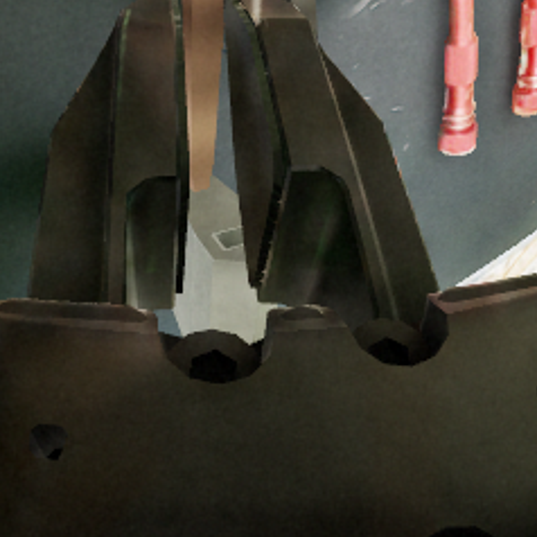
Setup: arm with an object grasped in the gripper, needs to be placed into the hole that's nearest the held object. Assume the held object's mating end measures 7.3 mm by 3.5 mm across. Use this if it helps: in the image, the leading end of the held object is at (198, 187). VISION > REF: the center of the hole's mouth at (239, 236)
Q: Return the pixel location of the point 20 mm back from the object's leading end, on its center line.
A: (201, 100)
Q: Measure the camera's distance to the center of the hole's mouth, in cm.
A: 12.6 cm
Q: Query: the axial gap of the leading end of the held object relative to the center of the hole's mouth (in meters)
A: 0.0092
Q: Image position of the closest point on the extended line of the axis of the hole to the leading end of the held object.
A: (242, 200)
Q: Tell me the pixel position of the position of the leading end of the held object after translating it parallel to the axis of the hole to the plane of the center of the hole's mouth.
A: (197, 223)
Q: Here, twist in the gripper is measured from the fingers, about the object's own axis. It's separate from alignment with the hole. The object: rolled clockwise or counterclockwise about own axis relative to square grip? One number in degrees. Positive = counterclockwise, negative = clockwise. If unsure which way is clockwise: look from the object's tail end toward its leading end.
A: 28
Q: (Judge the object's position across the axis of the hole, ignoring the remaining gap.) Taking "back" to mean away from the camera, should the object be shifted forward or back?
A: forward
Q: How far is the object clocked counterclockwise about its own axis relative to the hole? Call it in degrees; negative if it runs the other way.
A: 7
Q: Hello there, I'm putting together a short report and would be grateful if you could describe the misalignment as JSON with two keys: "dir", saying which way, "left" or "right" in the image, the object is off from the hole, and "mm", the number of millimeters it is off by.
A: {"dir": "left", "mm": 9.1}
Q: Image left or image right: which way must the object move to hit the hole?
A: Image right
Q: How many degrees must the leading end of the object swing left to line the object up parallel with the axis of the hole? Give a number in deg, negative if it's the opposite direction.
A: 0
